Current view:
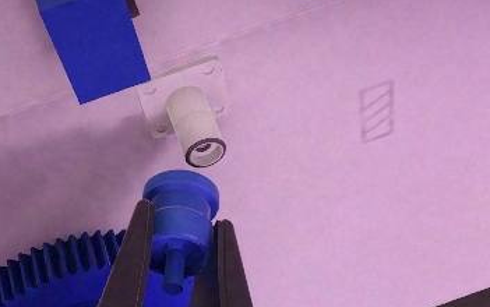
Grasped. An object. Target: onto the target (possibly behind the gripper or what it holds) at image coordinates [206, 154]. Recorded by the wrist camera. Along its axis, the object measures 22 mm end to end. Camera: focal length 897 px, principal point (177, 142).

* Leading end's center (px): (181, 193)
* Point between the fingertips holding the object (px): (180, 231)
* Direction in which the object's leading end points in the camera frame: [0.07, -0.72, 0.69]
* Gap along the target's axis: 5.4 mm
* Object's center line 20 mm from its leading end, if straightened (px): (212, 279)
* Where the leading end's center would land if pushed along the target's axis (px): (173, 172)
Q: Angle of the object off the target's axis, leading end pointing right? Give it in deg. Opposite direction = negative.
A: 19
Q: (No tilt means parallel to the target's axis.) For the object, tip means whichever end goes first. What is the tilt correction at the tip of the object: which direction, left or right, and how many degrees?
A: Left, 19°
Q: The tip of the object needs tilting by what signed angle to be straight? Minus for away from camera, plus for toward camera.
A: +8°
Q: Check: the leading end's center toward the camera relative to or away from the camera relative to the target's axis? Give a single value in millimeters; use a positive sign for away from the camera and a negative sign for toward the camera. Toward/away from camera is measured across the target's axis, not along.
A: 1.5
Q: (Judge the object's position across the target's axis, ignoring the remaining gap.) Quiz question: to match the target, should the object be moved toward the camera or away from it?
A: Toward it
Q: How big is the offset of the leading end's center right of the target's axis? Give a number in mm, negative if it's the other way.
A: -7.2
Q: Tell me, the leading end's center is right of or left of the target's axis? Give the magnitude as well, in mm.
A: Left, 7.2 mm
